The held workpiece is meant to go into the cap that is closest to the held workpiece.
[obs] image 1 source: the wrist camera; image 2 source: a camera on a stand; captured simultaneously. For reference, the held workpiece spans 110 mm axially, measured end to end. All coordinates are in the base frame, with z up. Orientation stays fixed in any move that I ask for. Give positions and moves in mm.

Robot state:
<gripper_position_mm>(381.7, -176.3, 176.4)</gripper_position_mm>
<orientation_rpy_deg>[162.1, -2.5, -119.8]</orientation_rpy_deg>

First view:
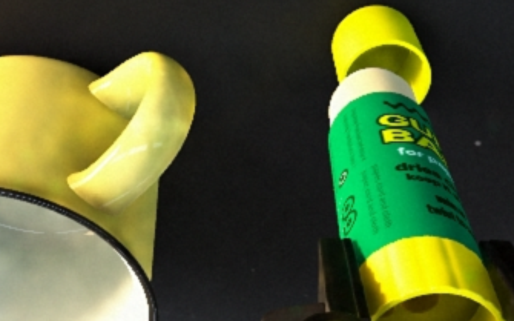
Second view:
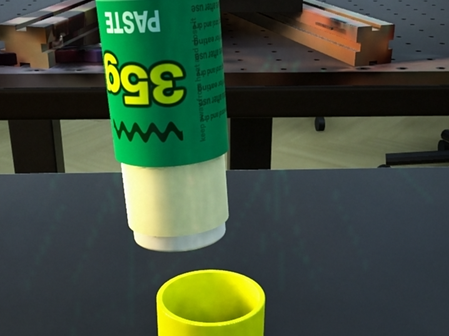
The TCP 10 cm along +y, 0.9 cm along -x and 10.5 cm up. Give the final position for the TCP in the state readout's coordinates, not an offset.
(372.7, -76.3, 281.4)

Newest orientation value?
[162.1, -2.5, -119.8]
